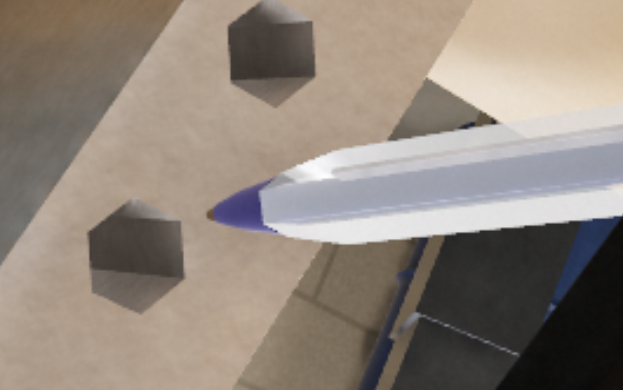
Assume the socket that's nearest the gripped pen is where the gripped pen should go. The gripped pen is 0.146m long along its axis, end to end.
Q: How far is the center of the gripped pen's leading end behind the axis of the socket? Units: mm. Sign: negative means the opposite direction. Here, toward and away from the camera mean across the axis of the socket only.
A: 2
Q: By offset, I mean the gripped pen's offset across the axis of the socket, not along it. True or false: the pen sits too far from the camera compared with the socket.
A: True
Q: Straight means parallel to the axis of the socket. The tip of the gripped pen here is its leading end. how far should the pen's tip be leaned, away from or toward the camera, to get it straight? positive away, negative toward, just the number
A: +2°
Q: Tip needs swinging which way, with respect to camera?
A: Away from the camera.
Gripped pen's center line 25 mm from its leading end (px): (361,194)
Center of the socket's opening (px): (137,255)
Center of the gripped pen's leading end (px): (209,214)
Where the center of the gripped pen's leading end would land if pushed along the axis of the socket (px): (157,211)
